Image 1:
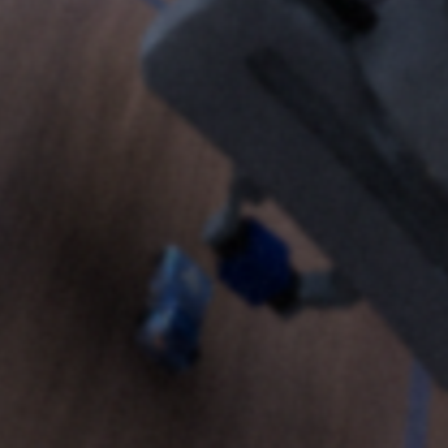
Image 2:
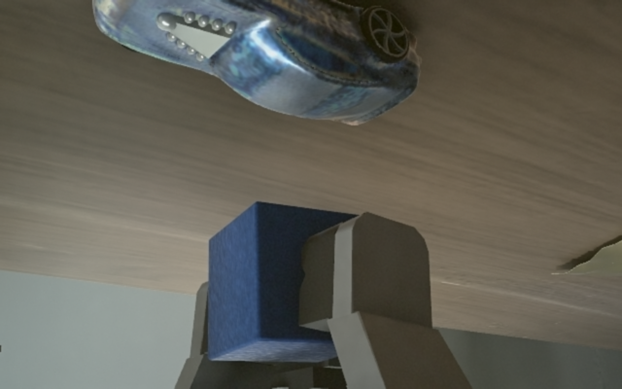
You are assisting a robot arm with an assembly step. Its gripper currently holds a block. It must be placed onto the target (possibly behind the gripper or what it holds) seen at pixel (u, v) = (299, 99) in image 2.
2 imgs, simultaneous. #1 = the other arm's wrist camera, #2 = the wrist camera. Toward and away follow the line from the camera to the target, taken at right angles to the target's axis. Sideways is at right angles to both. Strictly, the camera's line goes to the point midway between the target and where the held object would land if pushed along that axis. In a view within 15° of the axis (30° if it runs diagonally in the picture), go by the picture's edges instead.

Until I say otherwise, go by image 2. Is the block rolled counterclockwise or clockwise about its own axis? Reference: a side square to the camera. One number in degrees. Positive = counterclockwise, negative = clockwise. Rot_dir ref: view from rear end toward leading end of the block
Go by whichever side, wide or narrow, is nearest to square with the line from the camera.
-26.7
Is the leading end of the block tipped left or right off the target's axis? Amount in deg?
left, 0.9°
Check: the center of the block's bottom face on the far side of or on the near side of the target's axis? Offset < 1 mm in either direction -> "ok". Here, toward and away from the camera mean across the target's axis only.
near side
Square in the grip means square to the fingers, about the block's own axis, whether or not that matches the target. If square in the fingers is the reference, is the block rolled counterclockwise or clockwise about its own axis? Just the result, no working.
counterclockwise
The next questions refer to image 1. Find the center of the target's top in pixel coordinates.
[190, 308]
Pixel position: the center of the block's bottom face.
[236, 274]
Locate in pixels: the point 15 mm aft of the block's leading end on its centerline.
[257, 260]
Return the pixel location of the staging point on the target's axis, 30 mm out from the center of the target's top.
[229, 281]
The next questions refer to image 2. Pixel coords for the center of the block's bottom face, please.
[287, 227]
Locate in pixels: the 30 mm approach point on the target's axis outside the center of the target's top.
[303, 225]
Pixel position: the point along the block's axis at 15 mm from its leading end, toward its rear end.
[290, 301]
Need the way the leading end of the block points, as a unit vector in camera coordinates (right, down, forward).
[-0.05, -0.93, 0.35]
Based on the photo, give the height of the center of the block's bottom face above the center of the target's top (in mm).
32 mm
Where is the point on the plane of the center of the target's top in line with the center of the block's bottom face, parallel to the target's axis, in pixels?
[285, 89]
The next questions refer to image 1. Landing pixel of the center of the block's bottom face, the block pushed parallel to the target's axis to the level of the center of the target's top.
[194, 304]
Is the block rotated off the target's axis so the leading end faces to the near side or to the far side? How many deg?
far side, 1.1°
